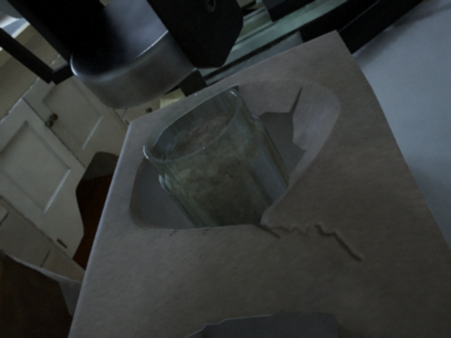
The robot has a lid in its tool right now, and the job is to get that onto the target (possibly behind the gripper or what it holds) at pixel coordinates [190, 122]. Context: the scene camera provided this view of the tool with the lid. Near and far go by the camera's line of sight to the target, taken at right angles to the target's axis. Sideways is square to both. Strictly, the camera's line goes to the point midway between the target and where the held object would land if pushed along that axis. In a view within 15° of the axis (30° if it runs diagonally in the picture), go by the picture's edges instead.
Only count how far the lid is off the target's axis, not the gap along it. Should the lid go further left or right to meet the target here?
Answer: left

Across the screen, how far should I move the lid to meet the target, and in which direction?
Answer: 2.5 mm to the left

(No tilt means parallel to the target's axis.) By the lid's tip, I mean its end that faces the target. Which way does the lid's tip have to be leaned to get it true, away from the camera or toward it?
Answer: Toward

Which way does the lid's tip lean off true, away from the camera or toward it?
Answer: Away

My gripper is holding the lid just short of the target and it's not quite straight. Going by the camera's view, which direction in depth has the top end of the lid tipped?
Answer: Toward the camera

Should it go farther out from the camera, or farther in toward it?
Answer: Farther in toward the camera, 1.4 mm.

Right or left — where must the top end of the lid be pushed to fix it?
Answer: It must be pushed to the right.
